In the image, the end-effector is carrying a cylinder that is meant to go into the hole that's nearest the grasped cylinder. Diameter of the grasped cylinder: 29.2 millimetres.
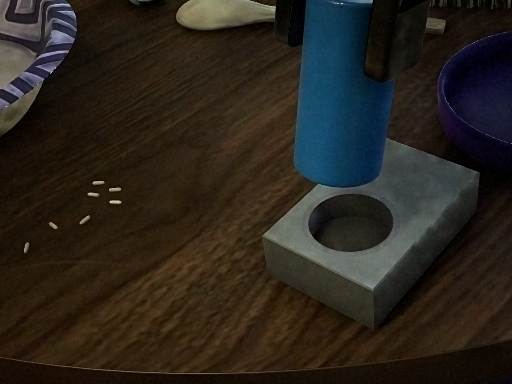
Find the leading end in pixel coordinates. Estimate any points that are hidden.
x=337, y=165

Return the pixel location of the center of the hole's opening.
x=350, y=221

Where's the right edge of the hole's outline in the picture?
x=393, y=219

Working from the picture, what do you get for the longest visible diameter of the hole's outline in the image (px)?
85

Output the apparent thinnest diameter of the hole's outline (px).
58

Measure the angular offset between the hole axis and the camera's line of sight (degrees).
47

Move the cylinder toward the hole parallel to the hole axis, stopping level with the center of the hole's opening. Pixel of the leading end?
x=340, y=222

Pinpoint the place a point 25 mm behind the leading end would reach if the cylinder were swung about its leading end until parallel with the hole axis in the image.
x=333, y=103

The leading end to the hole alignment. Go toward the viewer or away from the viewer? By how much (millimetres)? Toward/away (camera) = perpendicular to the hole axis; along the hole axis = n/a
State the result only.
0.0 mm

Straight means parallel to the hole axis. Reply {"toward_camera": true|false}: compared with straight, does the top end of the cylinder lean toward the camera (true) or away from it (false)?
{"toward_camera": false}

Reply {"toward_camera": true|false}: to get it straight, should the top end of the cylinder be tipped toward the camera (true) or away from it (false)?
{"toward_camera": true}

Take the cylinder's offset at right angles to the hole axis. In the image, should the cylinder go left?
No

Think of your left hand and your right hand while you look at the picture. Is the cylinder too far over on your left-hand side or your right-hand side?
It's too far over on the left-hand side.

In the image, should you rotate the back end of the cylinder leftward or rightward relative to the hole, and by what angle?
Leftward, 9°

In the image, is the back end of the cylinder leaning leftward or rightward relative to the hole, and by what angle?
Rightward, 9°
